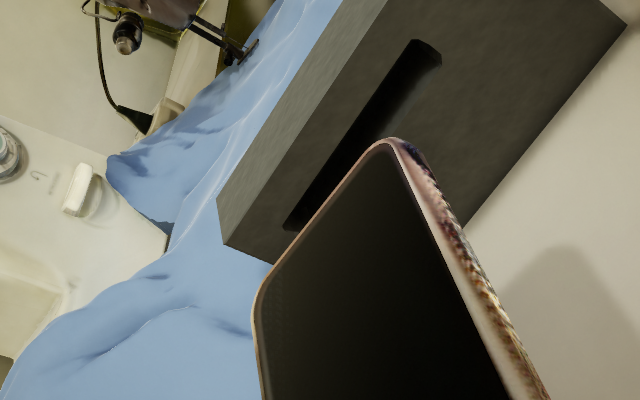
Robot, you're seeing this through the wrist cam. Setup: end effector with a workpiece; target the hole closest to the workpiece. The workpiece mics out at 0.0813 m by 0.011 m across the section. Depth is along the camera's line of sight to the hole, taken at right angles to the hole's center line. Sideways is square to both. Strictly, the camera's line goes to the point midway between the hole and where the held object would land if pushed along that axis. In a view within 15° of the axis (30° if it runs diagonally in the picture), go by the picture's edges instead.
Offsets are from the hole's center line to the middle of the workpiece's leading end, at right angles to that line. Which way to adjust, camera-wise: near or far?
Near.
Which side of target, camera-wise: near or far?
Far.
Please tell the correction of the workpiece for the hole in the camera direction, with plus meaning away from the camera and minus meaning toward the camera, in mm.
-0.7 mm
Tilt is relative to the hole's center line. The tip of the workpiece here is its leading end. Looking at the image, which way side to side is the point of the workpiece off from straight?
Right
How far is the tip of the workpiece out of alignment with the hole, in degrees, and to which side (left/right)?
5.0 degrees, right
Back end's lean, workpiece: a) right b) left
b
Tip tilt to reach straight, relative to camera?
4.4° away from the camera.
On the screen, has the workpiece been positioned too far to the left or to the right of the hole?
It has been positioned too far to the left.
